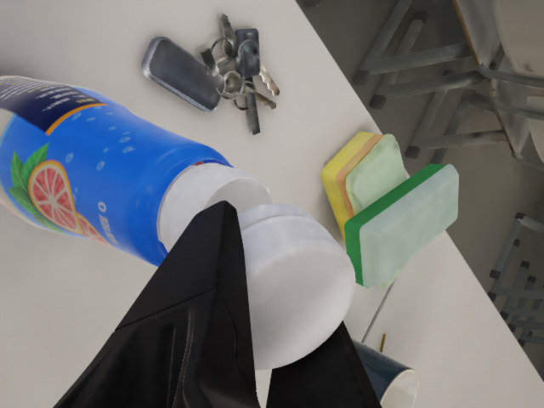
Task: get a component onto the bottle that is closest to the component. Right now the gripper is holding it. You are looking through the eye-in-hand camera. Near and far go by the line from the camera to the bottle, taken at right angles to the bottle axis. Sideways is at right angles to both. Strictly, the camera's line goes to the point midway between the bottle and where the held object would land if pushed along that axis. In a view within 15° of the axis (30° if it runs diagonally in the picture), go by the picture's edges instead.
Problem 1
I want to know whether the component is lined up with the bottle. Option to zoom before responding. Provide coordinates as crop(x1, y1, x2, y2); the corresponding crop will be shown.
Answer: crop(30, 98, 340, 408)
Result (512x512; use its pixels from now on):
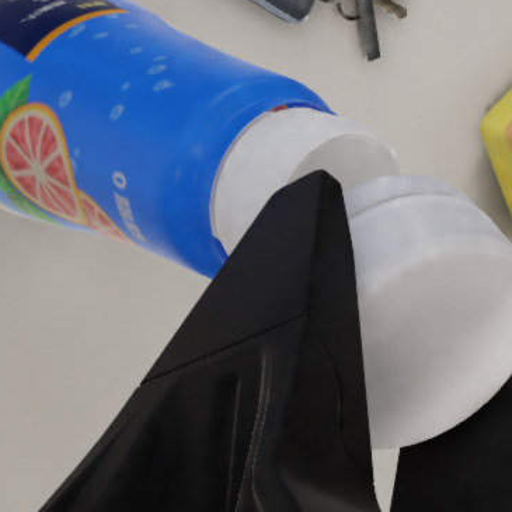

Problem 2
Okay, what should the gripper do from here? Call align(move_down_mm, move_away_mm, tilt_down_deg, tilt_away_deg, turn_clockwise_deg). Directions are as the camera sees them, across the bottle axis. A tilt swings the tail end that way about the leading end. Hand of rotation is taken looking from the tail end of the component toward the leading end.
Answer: align(-7.8, 2.6, -19, 7, 0)
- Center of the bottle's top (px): (343, 215)
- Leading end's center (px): (375, 278)
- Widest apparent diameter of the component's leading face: 245 px
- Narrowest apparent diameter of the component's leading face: 175 px
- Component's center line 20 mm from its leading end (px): (431, 353)
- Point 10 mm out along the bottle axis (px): (380, 230)
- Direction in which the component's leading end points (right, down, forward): [-0.44, -0.47, 0.76]
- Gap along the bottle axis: 15.9 mm
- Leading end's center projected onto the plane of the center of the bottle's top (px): (316, 250)
